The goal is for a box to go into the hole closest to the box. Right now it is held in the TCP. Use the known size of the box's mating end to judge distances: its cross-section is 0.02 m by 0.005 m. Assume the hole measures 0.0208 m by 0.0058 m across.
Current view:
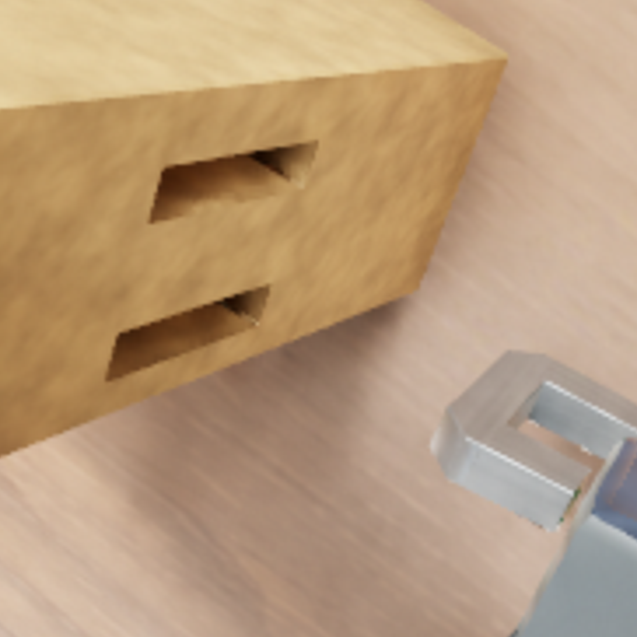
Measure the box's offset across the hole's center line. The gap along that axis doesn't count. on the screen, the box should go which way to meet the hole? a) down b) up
b
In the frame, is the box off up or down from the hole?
down
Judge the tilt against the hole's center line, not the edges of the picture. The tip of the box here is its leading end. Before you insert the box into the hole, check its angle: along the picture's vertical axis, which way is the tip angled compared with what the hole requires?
Down
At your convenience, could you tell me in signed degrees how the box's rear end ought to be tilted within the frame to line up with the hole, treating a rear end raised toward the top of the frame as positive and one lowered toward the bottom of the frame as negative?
-3.6°
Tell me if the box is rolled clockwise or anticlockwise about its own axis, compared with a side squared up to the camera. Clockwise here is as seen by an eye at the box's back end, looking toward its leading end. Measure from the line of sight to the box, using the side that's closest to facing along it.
anticlockwise
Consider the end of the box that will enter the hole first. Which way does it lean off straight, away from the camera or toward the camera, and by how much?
Toward the camera, 8.0°
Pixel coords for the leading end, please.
(469, 395)
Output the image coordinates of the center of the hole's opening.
(240, 179)
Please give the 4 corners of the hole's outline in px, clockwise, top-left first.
(162, 167), (320, 139), (304, 188), (147, 224)
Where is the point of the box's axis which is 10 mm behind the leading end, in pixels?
(565, 446)
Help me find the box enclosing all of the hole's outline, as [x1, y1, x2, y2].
[147, 139, 320, 224]
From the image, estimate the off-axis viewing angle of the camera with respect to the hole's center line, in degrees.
60.2 deg
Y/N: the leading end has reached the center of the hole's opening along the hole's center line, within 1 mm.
no
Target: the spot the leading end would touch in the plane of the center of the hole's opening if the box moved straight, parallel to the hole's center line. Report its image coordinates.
(203, 232)
